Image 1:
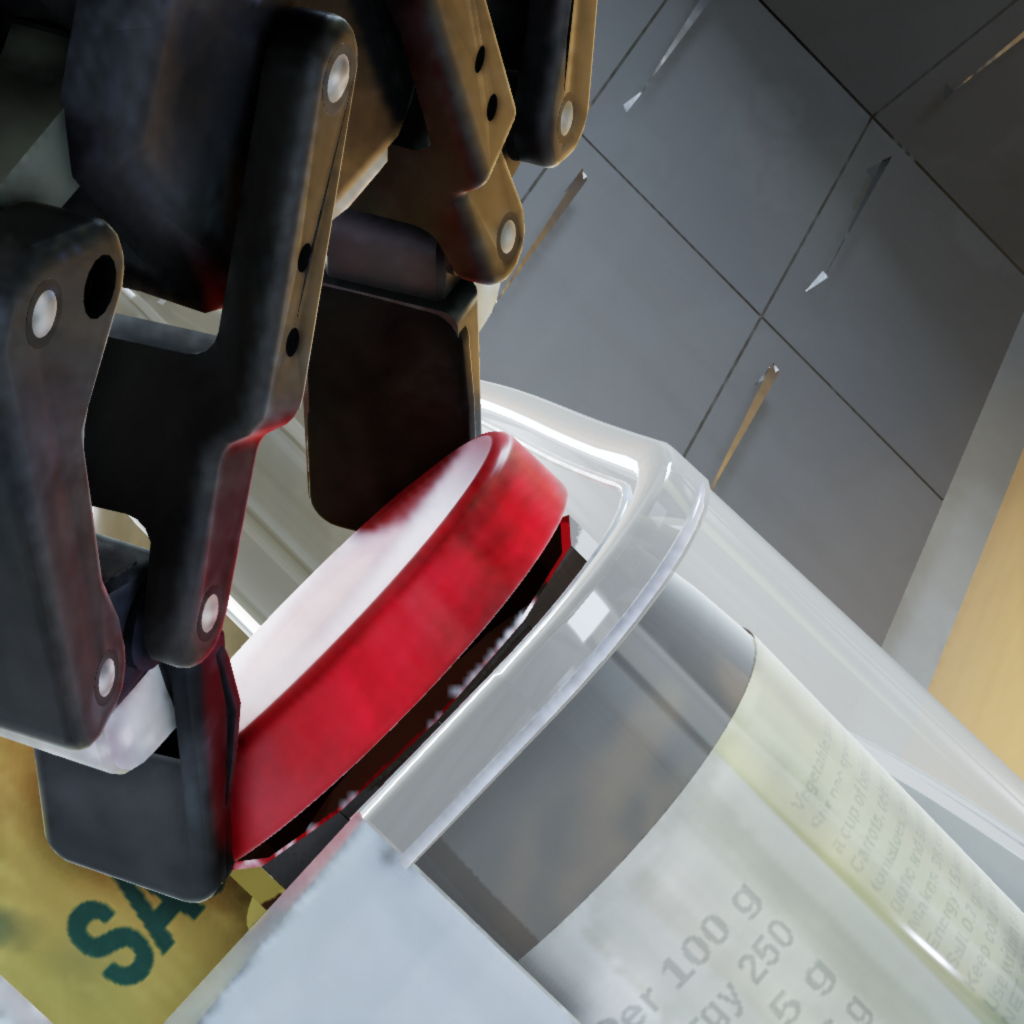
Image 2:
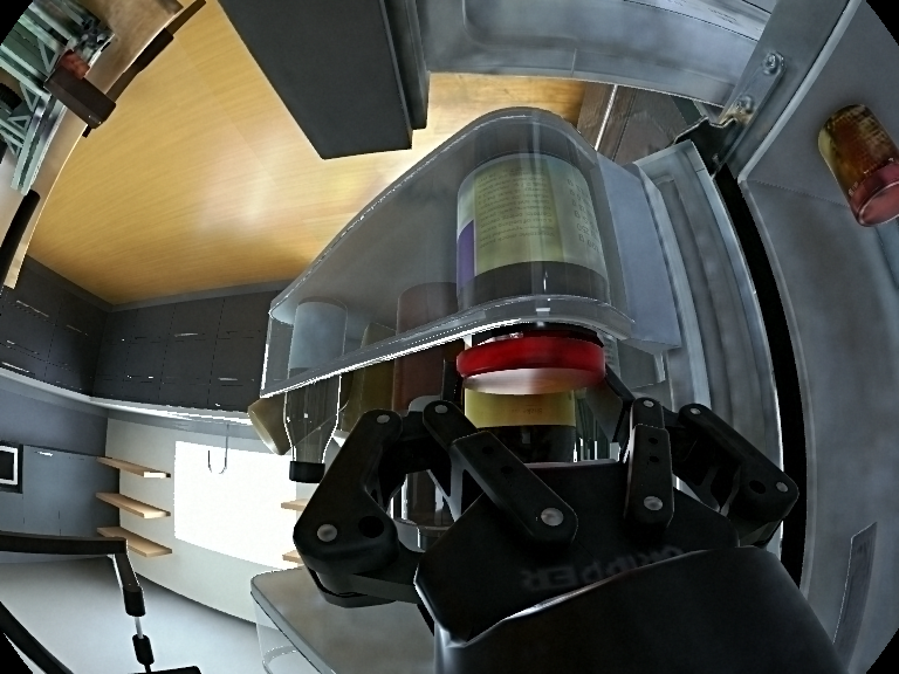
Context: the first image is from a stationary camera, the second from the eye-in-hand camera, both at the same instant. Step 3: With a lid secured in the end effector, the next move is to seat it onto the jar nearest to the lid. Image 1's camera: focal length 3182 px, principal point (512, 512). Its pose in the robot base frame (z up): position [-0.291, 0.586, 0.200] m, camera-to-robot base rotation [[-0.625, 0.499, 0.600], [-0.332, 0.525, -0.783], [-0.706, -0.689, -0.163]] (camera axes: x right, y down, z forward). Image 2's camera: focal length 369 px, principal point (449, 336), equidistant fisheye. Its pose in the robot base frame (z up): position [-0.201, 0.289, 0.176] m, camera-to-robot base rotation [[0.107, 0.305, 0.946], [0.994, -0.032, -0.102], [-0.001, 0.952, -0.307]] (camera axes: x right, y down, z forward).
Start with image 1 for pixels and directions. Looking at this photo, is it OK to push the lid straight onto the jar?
No. Move the lid 0.1 cm toward the top of the picture and 0.4 cm to the near side. Then slide it straight on.
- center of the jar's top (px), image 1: (396, 689)
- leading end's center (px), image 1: (376, 681)
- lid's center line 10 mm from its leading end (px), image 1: (316, 622)
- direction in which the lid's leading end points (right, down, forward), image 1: [0.70, 0.70, 0.15]
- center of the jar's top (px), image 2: (537, 352)
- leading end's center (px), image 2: (530, 358)
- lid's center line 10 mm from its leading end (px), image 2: (531, 381)
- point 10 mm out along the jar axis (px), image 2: (538, 375)
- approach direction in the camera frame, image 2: [0.00, -0.95, 0.31]
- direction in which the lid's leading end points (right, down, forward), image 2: [0.02, -0.95, 0.30]
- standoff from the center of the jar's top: 0.2 cm
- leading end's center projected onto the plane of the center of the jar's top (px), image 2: (530, 355)
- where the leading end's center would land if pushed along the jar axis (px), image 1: (386, 690)
